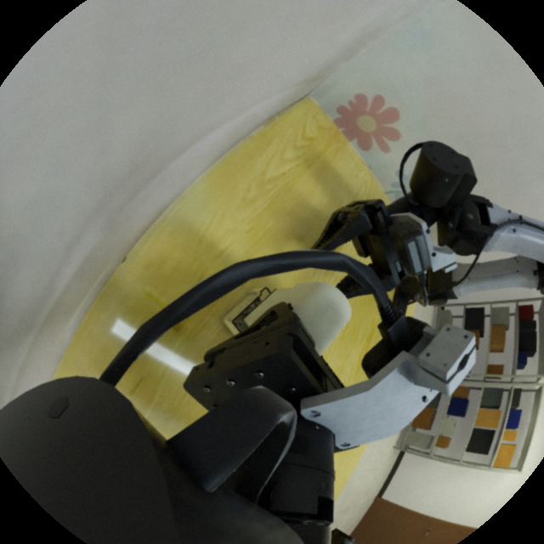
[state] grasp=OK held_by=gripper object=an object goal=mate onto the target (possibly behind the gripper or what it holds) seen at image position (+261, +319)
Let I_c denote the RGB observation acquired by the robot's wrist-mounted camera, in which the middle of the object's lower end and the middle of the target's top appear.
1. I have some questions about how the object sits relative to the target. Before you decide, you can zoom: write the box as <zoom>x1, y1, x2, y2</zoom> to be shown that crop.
<zoom>190, 220, 350, 380</zoom>
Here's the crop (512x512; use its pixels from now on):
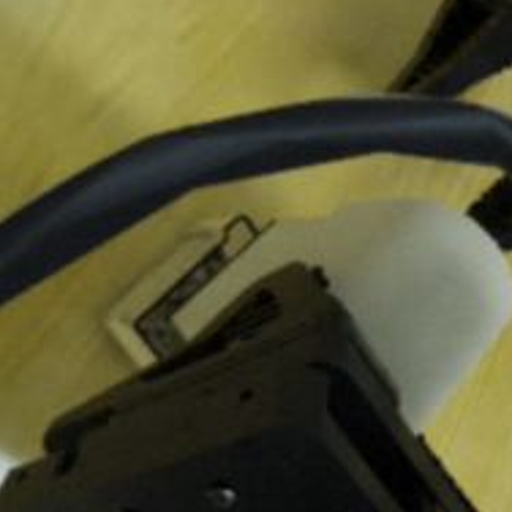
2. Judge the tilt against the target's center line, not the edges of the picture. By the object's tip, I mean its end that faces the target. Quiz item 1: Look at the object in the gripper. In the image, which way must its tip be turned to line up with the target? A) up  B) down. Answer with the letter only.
B
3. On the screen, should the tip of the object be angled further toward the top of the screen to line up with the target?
No
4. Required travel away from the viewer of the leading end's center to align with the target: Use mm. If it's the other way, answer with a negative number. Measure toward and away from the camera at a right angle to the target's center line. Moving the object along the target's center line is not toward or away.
-4
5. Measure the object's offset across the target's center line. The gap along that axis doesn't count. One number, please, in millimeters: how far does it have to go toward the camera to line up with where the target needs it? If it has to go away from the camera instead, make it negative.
+4 mm
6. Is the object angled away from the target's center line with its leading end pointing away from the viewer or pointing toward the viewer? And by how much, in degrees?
Away, 2°
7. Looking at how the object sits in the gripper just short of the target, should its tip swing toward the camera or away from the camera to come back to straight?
Its tip should swing 2° toward the camera.
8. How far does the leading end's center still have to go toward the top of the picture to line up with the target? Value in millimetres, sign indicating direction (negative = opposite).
0
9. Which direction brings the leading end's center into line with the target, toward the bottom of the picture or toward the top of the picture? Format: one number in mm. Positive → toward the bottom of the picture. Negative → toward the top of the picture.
0
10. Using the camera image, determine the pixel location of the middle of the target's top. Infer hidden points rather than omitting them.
[227, 316]
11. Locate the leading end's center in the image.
[264, 323]
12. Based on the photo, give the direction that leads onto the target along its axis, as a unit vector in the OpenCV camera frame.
[-0.56, 0.10, 0.82]
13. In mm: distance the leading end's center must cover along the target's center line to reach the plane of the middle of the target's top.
16 mm
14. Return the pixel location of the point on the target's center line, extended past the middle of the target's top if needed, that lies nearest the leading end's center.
[253, 320]
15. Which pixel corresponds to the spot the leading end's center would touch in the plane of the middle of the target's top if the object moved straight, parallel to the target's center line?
[238, 319]
